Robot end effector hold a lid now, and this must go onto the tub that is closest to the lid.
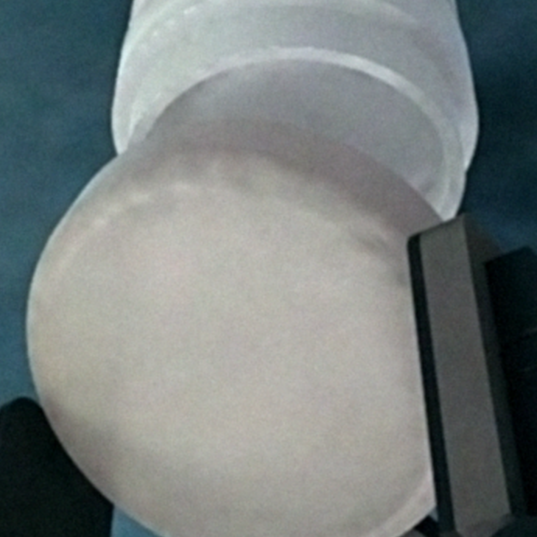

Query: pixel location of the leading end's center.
(260, 324)
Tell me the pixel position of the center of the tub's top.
(292, 180)
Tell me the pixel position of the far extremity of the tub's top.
(290, 296)
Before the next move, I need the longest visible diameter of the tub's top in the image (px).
337 px
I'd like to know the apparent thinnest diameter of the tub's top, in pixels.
244 px
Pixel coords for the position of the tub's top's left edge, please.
(123, 177)
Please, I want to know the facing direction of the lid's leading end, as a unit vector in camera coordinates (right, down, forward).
[0.28, -0.27, 0.92]
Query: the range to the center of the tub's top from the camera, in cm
17.6 cm
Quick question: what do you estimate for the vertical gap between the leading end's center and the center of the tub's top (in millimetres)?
16.1 mm
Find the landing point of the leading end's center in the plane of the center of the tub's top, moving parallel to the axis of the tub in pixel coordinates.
(263, 230)
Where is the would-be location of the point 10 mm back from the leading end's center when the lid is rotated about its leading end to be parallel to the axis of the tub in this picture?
(259, 391)
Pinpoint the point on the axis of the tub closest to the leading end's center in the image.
(293, 274)
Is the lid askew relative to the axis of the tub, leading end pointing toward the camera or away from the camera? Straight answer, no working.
away
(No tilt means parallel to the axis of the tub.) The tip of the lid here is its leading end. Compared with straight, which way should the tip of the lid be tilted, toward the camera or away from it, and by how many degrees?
Toward the camera, 19.2°
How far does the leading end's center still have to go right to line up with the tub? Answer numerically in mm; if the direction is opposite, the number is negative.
+3.8
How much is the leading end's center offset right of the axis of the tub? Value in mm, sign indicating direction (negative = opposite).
-3.8
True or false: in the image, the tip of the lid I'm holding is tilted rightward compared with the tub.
True
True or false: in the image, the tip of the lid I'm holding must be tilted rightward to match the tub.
False
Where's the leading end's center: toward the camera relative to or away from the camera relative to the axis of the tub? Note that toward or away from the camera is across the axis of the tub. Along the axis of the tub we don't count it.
away
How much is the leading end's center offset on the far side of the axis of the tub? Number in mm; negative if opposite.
+9.2
